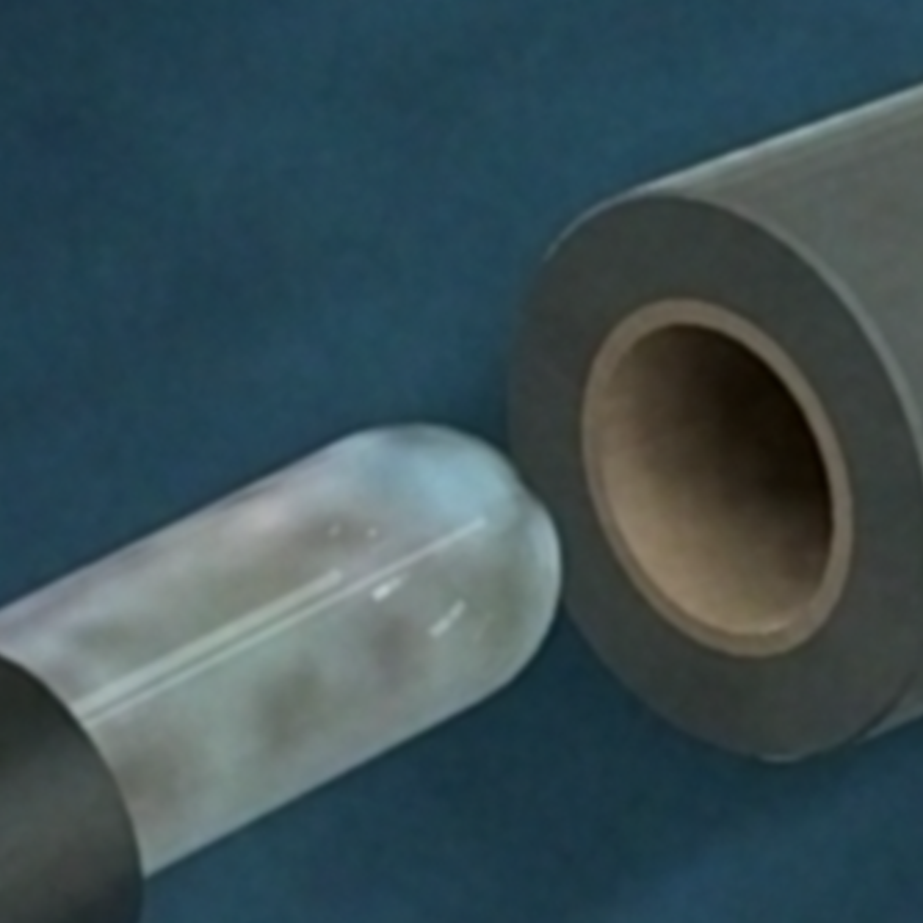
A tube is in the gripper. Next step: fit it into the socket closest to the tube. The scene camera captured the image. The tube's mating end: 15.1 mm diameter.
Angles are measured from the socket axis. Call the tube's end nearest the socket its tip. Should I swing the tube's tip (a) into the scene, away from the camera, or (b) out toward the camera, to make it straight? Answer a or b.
a

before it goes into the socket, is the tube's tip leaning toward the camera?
yes

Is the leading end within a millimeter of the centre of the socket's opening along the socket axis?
No

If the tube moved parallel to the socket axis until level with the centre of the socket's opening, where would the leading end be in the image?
[683, 450]

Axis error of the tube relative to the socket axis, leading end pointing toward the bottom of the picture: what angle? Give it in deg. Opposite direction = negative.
-5

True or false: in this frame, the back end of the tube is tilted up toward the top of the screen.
False

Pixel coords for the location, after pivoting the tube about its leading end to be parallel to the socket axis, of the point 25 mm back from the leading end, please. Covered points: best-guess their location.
[171, 652]

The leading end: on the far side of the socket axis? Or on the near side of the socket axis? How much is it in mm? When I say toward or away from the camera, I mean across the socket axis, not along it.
Far side, 2 mm

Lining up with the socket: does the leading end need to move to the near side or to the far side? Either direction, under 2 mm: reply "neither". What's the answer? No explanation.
neither

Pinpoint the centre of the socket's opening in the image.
[715, 478]

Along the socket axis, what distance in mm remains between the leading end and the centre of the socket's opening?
12 mm

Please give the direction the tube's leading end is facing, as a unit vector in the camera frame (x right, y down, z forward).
[0.69, -0.39, 0.60]

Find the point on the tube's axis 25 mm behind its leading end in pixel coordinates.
[154, 701]

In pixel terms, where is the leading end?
[521, 513]

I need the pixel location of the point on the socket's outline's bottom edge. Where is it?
[775, 629]
